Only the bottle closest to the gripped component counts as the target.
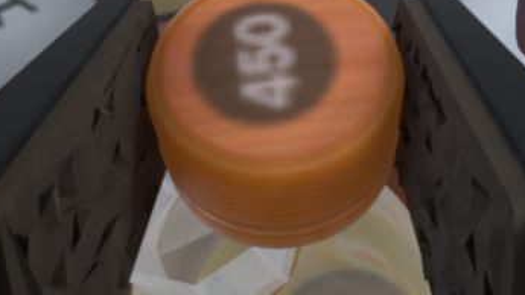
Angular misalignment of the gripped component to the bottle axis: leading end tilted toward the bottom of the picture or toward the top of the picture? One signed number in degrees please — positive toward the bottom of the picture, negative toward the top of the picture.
2.5
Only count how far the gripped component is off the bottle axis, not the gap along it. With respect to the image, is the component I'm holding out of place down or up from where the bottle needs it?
up
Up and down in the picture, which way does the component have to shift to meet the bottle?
Down
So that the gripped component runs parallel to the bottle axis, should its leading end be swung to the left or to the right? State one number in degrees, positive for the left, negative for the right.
-11.3
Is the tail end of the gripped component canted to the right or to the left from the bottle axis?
Right
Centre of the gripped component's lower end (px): [280, 137]
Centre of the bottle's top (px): [192, 199]
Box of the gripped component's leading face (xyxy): [168, 48, 393, 250]
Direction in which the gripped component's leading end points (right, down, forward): [0.02, 0.64, 0.76]
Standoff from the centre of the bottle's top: 4 mm
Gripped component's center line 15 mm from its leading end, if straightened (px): [251, 82]
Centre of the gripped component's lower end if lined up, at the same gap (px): [182, 189]
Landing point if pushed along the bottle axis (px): [287, 149]
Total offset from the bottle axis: 15 mm
